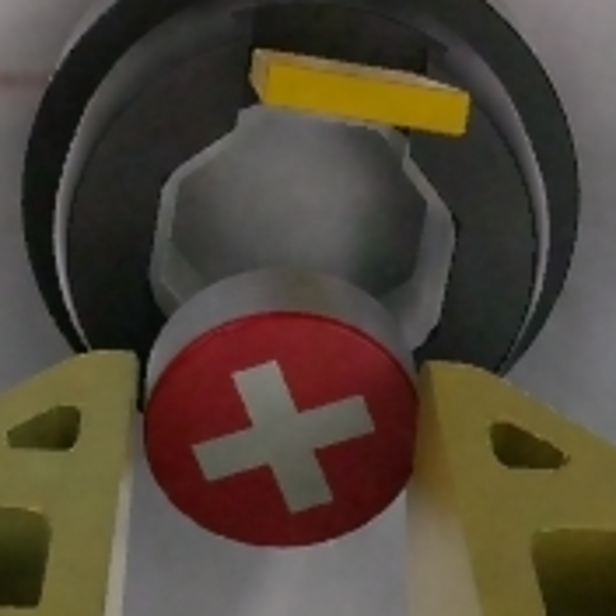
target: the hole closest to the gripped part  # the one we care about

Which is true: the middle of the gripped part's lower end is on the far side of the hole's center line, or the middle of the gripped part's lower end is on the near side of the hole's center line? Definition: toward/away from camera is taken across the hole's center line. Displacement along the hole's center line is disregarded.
Far side
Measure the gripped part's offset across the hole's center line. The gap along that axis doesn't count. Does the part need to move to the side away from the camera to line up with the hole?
No
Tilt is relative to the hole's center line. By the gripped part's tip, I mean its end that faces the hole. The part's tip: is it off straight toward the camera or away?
Toward, by 8°.
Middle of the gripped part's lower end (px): (280, 381)
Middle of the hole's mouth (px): (298, 278)
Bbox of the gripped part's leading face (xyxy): [146, 265, 414, 491]
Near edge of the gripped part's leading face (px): (279, 265)
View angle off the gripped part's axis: 33°
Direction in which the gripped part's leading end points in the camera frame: [-0.02, -0.44, 0.90]
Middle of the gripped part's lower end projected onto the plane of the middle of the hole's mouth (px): (280, 322)
